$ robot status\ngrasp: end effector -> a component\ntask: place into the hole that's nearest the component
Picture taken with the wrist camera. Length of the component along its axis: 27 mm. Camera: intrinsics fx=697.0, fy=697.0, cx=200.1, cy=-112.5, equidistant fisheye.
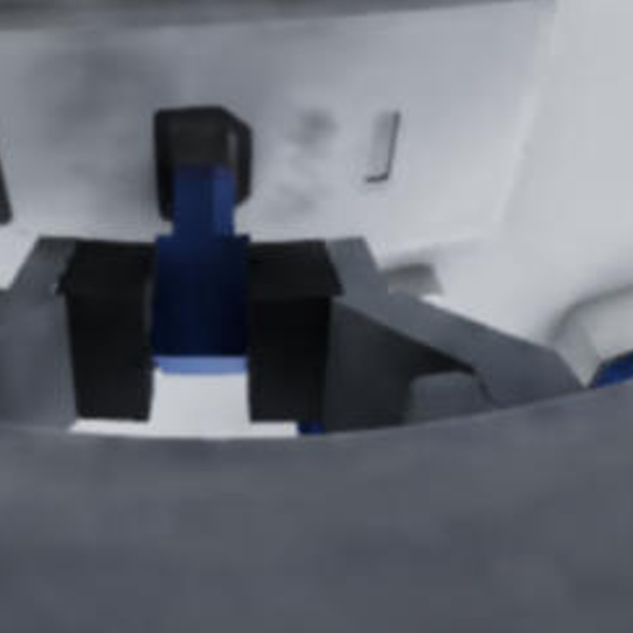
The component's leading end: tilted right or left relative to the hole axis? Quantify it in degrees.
Right, 6°

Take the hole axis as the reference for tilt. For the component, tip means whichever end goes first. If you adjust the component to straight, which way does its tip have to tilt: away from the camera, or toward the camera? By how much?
Away from the camera, 26 degrees

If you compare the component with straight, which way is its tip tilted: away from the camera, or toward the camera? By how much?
Toward the camera, 26 degrees

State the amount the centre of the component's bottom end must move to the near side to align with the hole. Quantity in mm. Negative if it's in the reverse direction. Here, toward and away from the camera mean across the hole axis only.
0.3
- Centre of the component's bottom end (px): (205, 186)
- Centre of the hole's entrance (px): (203, 167)
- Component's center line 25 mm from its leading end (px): (204, 353)
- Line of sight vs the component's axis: 69°
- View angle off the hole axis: 41°
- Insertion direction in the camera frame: [-0.07, -0.31, 0.95]
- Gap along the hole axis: 4.2 mm
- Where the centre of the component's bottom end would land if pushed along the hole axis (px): (203, 168)
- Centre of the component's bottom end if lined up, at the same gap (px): (205, 185)
